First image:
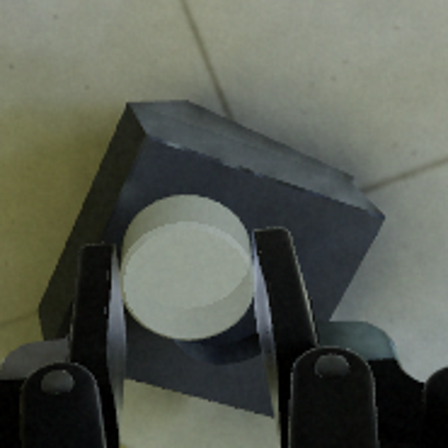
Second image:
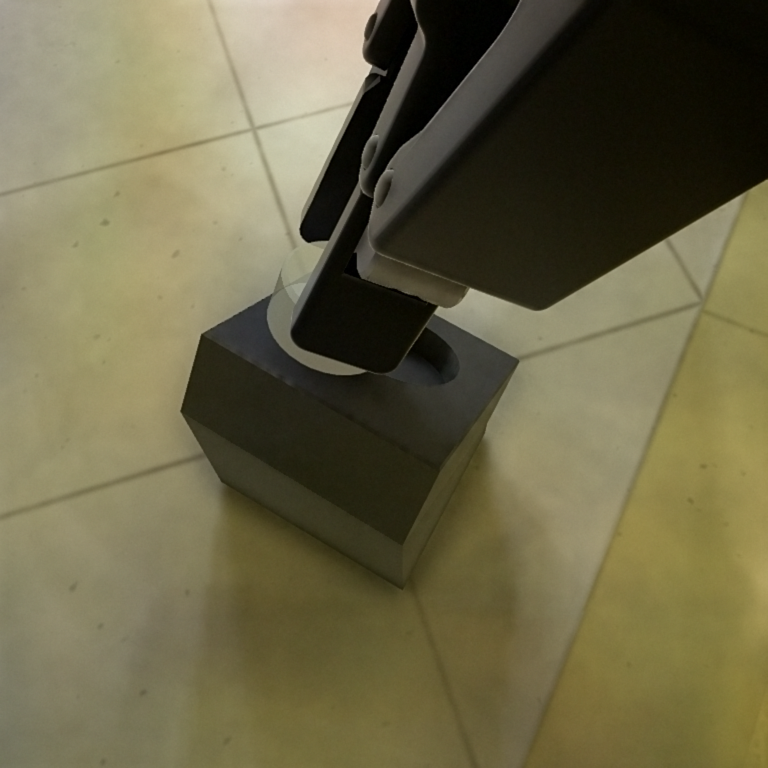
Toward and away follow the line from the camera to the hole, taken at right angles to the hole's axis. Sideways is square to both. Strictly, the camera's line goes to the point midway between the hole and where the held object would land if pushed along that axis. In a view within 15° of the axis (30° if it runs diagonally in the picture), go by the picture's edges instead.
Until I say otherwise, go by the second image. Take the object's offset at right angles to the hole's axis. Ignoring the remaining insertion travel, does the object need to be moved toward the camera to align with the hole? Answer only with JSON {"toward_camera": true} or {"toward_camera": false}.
{"toward_camera": false}
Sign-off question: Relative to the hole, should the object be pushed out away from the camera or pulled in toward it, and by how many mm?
Out away from the camera, 15 mm
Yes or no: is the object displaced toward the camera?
Yes
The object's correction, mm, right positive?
16 mm
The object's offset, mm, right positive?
-16 mm
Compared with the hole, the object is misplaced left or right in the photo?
Left
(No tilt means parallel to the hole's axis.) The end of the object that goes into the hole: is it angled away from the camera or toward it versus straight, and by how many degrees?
Away from the camera, 13°
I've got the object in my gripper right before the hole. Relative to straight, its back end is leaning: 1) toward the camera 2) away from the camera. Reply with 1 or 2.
1
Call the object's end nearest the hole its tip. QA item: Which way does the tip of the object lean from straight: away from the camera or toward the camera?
The tip leans 13° away from the camera.
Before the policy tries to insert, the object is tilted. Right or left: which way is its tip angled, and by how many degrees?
Left, 3 degrees
